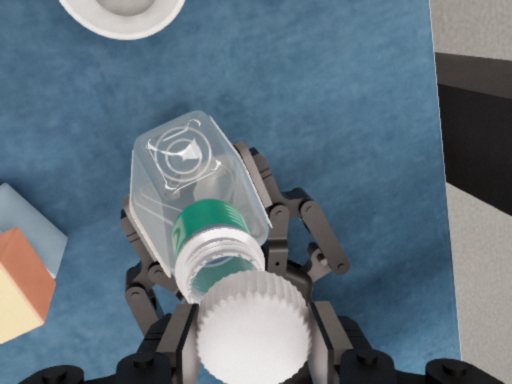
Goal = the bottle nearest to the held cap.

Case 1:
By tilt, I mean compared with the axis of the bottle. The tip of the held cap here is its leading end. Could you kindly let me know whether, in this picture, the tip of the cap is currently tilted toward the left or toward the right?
The tip is tilted toward the right.

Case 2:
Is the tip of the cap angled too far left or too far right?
Too far right

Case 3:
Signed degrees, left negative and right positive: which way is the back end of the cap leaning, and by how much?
-12°

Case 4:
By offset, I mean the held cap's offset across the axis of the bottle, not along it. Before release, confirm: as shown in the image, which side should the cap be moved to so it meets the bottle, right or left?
Left

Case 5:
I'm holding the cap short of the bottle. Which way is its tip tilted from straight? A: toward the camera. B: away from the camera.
B

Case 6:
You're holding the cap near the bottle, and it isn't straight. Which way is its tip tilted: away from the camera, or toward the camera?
away

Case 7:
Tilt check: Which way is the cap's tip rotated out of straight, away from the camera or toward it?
The tip is rotated 4° away from the camera.

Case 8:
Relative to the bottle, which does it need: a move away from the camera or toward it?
away

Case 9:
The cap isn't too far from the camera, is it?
No, it isn't.
